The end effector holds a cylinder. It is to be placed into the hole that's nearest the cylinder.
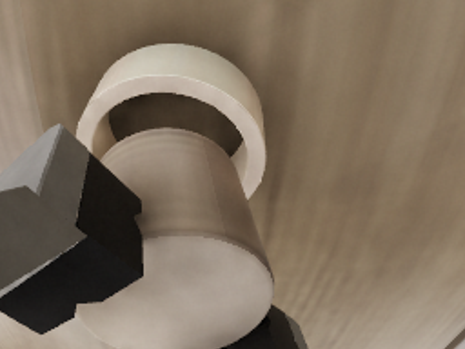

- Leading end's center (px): x=165, y=191
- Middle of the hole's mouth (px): x=168, y=161
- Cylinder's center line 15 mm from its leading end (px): x=169, y=243
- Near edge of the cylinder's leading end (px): x=176, y=126
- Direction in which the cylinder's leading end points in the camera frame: [-0.10, -0.38, 0.92]
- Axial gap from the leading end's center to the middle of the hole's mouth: 7.2 mm
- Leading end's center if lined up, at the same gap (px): x=163, y=184
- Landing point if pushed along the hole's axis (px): x=170, y=168

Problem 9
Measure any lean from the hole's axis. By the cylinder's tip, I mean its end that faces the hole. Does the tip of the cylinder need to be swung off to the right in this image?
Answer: Yes.

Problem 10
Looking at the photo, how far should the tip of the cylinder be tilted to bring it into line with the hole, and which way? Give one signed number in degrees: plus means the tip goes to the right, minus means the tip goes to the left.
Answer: 8.6°

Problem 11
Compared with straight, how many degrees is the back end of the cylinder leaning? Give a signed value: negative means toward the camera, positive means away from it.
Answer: -10.0°

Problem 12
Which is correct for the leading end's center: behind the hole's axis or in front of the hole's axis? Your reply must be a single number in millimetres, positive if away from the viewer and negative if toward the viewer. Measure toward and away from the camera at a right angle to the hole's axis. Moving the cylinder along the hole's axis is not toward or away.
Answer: 1.9

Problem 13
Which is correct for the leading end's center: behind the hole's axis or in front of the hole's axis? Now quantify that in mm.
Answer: 1.9 mm behind
